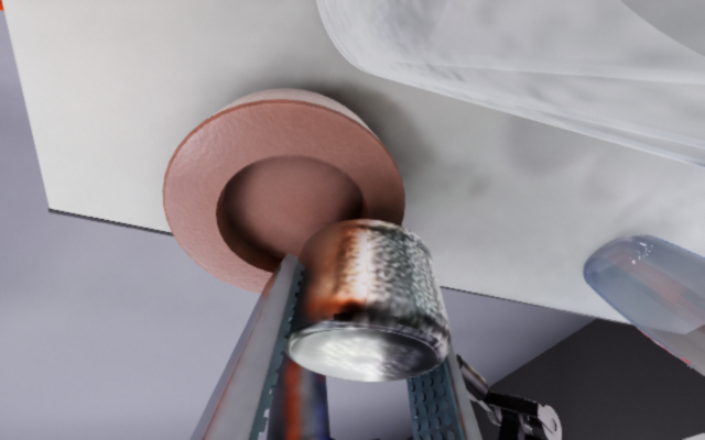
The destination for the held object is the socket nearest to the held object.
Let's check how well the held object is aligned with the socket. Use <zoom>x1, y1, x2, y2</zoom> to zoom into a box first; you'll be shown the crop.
<zoom>90, 10, 520, 440</zoom>
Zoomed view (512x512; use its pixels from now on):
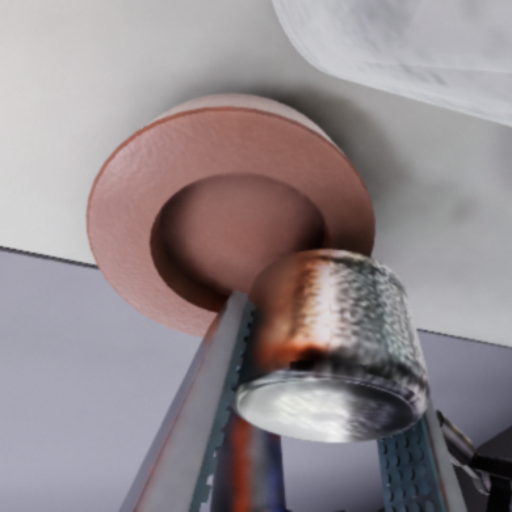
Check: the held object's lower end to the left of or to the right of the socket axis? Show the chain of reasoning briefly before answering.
Leading end at (327,306), socket at (246,256)
Gap along the axis ≈ 9.0 mm
Pushed straight in, it lands at (322,291)
Its miss has a component of 69.3 px right
Scale that way ≈ 2.47 px/mm
Offset = 69.3 / 2.47 = 28.1 mm
So: Right
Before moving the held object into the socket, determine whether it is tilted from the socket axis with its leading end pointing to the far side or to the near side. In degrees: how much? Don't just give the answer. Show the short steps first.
If it were straight, the held object would be seen about 49° from end-on
It's seen about 53° from end-on
Its rear end leans 53 - 49 = 4° to the far side, so its leading end points to the near side
So: 4° to the near side
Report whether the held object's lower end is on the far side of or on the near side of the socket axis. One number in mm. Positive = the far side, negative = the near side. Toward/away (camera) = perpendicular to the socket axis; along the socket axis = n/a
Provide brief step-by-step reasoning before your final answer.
Leading end at (327,306), socket at (246,256)
Gap along the axis ≈ 9.0 mm
Pushed straight in, it lands at (322,291)
Its miss has a component of 46.2 px to the far side
Scale that way ≈ 1.87 px/mm
Offset = 46.2 / 1.87 = 24.7 mm
So: 24.7
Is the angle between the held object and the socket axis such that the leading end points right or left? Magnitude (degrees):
14° right
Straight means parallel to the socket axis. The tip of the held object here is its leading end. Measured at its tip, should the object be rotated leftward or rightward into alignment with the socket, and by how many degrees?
Leftward, 14°
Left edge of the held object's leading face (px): (250,305)
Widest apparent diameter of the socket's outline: 180 px
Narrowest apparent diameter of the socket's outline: 143 px
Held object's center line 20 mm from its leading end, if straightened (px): (339,347)
